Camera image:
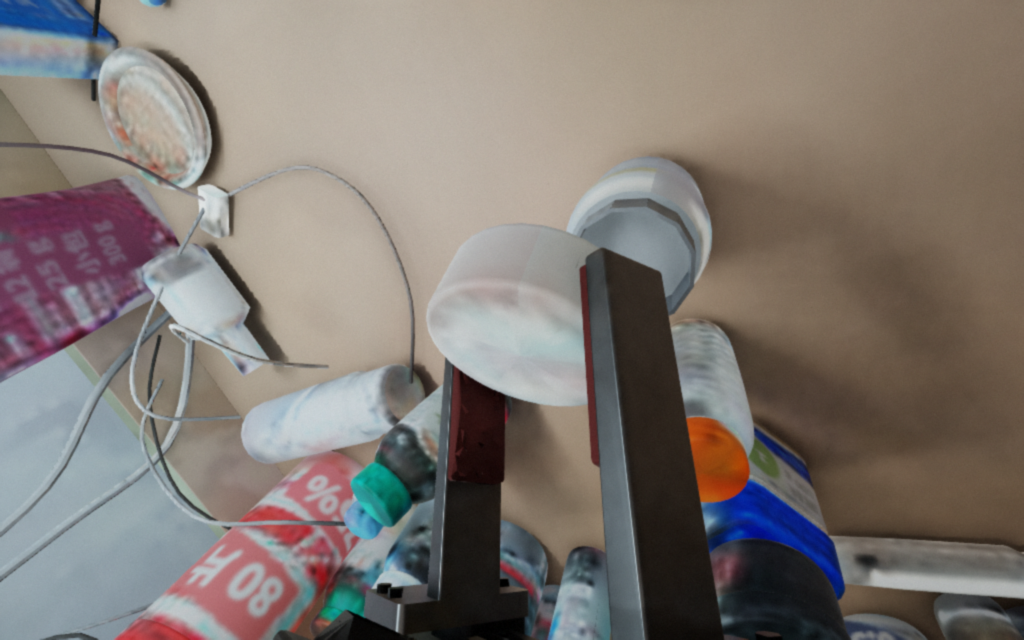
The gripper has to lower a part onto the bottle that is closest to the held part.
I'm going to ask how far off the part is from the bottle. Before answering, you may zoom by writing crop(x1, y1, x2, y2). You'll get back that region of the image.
crop(390, 60, 760, 430)
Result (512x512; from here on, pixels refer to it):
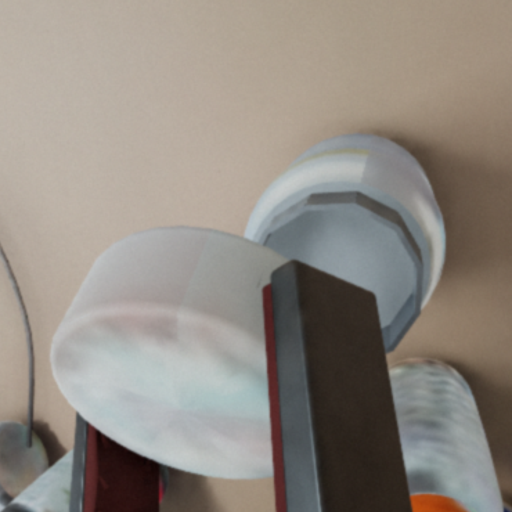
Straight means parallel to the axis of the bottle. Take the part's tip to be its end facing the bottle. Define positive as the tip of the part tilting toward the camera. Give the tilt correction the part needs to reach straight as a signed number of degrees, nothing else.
-26
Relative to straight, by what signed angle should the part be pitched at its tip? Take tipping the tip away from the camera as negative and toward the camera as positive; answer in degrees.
-26°
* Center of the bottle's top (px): (329, 291)
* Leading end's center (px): (210, 326)
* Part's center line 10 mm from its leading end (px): (196, 365)
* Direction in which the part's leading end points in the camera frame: [0.30, -0.77, 0.56]
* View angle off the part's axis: 52°
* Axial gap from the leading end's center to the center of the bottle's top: 47.1 mm
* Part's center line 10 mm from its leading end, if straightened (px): (197, 346)
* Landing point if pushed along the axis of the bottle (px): (255, 260)
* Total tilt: 27°
